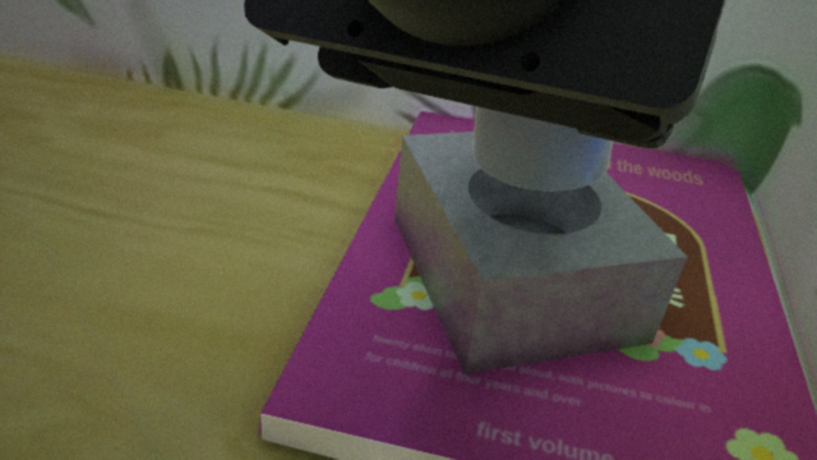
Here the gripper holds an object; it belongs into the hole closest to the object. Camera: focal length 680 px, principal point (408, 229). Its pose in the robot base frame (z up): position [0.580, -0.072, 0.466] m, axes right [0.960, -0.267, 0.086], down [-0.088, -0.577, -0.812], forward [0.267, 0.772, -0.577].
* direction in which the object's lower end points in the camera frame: [-0.01, 0.81, 0.58]
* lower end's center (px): (539, 157)
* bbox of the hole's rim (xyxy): [468, 161, 601, 233]
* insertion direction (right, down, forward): [-0.09, 0.81, 0.58]
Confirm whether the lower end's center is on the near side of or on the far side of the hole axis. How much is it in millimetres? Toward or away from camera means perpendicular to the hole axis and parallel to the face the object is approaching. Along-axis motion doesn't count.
far side, 3.0 mm
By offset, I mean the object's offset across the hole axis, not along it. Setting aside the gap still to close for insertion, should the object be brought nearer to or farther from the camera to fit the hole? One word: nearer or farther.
nearer
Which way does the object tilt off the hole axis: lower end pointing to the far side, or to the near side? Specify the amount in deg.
far side, 1°
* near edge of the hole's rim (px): (526, 231)
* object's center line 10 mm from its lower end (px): (542, 132)
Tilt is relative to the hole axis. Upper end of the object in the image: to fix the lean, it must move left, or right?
right
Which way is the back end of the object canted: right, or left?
It's canted left.
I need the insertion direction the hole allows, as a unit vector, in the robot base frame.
[0.00, 0.00, -1.00]
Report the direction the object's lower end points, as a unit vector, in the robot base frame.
[0.07, -0.02, -1.00]
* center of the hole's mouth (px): (534, 194)
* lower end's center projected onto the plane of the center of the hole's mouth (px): (532, 190)
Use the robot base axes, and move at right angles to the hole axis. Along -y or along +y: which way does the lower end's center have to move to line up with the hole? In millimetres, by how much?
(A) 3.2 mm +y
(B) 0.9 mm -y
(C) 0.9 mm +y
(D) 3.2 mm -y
D
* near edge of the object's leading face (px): (531, 192)
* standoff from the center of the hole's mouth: 13.9 mm
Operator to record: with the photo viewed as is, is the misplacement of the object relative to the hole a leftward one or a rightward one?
Leftward
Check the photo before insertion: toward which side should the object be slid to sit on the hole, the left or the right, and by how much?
The right, 1.2 mm
